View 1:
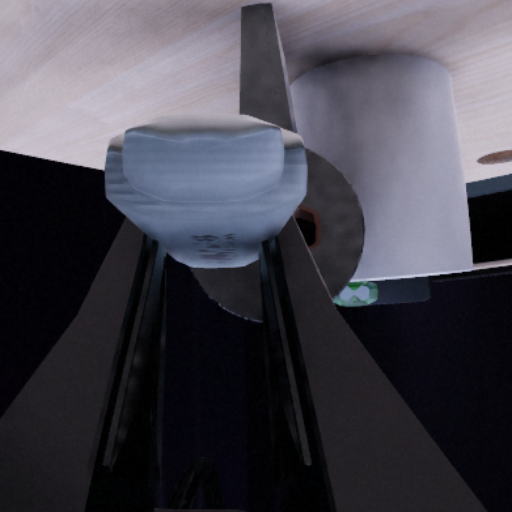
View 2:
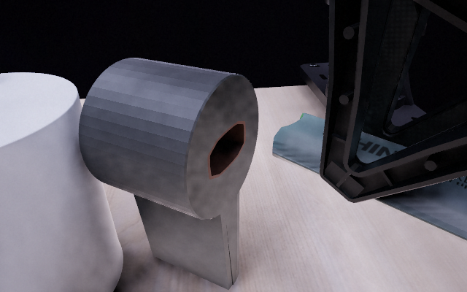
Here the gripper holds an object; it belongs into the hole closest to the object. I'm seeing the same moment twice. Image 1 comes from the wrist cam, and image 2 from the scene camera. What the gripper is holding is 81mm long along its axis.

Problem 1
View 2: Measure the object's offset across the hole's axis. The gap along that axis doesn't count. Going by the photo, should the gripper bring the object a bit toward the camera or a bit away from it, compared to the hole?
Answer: A bit toward the camera, 7.6 mm.
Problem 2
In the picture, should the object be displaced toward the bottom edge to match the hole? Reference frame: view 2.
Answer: Yes
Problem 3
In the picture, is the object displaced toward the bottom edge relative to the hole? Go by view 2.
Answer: No
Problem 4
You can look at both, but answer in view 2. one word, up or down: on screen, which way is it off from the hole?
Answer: up
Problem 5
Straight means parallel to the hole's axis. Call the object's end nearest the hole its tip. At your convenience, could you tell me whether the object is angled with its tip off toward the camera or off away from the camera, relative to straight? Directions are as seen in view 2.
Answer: Away
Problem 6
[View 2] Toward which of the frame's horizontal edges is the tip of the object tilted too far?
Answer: Toward the top edge
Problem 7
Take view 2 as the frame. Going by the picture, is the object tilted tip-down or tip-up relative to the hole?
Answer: tip-up
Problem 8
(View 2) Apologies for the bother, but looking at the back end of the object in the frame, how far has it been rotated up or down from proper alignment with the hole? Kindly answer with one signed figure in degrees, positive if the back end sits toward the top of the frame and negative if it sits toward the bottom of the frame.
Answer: -8.2°
